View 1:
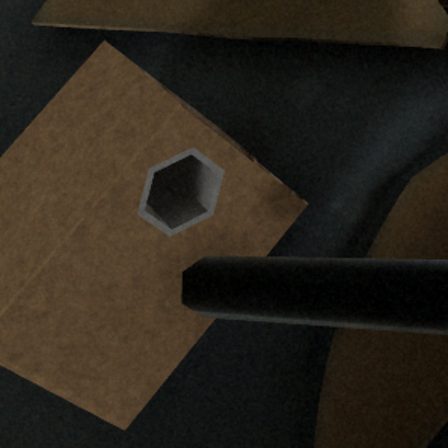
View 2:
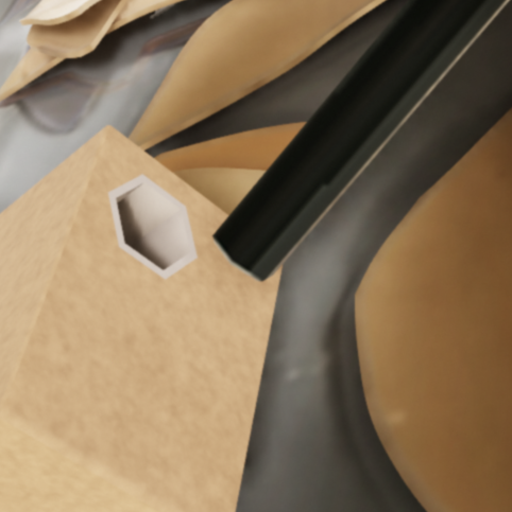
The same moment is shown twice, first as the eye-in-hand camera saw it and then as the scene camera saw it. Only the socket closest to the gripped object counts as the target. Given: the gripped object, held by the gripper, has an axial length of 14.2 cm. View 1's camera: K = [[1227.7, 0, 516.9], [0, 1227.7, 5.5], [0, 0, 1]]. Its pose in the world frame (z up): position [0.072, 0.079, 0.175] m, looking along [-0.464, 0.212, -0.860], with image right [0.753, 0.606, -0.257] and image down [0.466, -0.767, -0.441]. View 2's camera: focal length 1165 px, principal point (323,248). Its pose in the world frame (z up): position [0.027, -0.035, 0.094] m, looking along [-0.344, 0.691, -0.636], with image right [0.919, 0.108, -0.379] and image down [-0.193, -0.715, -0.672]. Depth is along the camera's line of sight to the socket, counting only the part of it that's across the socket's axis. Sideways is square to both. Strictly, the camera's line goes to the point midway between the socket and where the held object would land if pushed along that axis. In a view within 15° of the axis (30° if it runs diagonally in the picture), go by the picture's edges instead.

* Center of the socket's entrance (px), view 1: (181,192)
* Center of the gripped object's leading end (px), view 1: (201,286)
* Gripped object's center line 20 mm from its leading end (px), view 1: (285,290)
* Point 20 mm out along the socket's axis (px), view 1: (235,244)
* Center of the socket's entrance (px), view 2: (153,225)
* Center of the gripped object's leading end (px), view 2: (239,259)
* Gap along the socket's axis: 11.8 mm
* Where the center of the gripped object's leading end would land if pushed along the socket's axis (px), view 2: (175,301)
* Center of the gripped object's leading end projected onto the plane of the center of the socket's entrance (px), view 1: (171,253)
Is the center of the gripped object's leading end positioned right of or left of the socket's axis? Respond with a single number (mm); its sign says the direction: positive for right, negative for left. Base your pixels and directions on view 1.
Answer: -7.5
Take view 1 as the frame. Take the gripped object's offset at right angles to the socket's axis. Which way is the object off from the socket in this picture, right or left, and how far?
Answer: Left, 7.5 mm
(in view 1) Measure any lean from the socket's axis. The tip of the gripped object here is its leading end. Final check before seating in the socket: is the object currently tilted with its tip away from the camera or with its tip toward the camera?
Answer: It is tilted with its tip 8° away from the camera.
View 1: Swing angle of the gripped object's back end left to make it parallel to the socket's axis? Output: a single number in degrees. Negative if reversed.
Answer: 23
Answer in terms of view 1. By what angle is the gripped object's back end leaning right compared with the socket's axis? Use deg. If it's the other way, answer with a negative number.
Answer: 23
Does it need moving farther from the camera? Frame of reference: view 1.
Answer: No.
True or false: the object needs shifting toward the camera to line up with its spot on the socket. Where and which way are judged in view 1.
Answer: True
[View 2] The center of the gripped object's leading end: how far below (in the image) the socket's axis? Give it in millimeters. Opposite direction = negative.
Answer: 9.2
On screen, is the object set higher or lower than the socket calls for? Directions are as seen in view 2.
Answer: lower
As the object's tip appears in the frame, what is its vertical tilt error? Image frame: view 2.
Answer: Tip tilted down
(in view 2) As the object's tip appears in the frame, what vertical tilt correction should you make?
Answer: Tip tilted up
